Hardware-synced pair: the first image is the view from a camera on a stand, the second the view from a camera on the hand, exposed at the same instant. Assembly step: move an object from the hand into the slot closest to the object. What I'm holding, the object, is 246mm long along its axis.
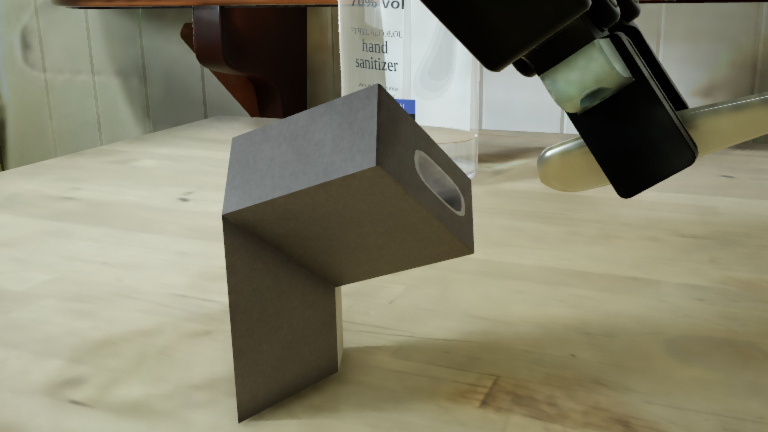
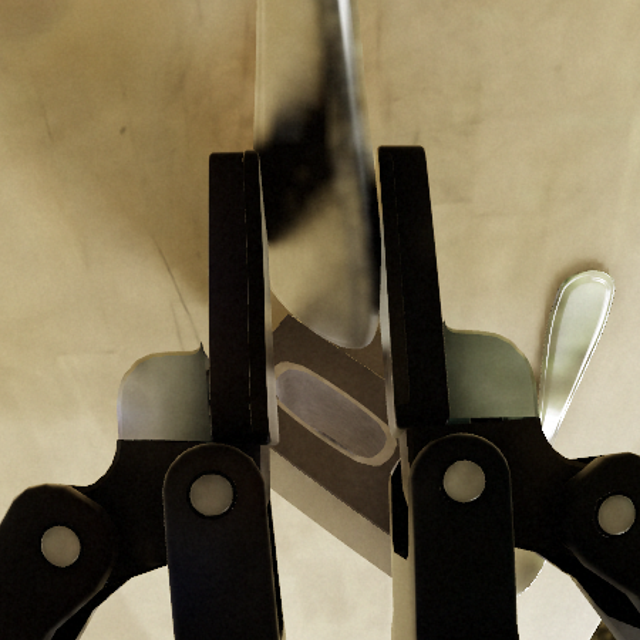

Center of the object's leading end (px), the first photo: (540, 176)
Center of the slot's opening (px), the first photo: (441, 184)
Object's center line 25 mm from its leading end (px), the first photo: (628, 152)
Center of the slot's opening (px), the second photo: (329, 412)
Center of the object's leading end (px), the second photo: (320, 324)
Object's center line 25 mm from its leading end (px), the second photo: (316, 247)
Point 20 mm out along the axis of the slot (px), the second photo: (325, 375)
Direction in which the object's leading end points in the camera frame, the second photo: [0.02, 0.57, 0.82]
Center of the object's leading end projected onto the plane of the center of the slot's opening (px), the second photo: (327, 387)
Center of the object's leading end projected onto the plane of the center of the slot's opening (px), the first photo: (447, 202)
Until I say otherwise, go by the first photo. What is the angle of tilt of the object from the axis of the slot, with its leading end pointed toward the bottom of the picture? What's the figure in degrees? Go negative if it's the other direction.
0
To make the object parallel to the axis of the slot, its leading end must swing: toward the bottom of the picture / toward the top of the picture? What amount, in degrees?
0°
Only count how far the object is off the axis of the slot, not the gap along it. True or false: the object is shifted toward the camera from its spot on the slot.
False
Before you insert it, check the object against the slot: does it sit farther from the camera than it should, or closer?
Farther
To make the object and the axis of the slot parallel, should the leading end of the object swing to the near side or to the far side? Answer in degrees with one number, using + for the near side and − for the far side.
+1
